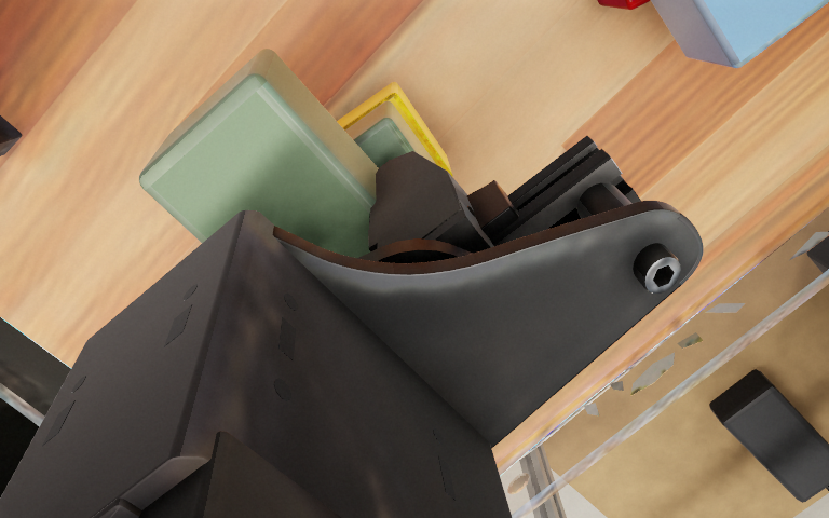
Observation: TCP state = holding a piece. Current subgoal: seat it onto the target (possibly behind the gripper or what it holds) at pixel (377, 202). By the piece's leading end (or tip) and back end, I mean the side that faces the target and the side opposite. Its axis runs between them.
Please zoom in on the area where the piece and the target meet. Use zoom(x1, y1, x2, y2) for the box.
zoom(110, 18, 610, 518)
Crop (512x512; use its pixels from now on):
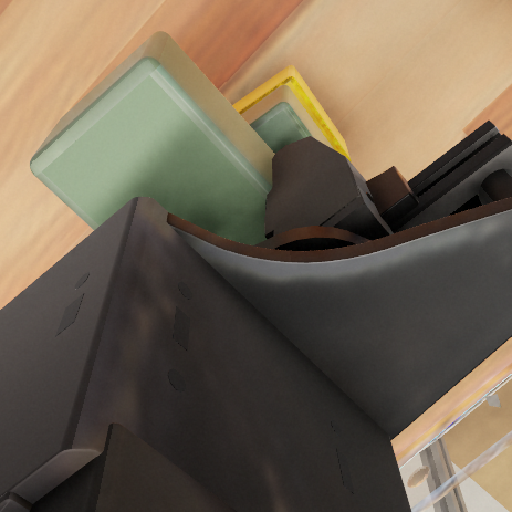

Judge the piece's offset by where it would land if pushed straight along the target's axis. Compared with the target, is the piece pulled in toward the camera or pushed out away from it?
Pushed out

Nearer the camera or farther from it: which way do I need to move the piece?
Nearer the camera.

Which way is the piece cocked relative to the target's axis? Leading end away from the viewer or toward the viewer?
Toward

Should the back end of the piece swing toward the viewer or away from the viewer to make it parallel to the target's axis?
Toward

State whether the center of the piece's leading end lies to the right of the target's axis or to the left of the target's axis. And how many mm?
Left, 4.1 mm

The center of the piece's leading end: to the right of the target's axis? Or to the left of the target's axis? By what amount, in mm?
Left, 4.1 mm

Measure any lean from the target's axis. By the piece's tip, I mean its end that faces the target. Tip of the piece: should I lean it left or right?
Right.
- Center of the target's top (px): [273, 188]
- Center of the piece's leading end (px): [251, 223]
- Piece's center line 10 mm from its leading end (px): [251, 243]
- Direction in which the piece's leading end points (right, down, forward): [-0.09, -0.44, 0.89]
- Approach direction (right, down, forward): [-0.02, -0.36, 0.93]
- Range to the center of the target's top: 16.6 cm
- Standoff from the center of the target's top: 8.1 mm
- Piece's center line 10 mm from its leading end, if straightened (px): [248, 239]
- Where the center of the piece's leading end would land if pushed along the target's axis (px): [253, 212]
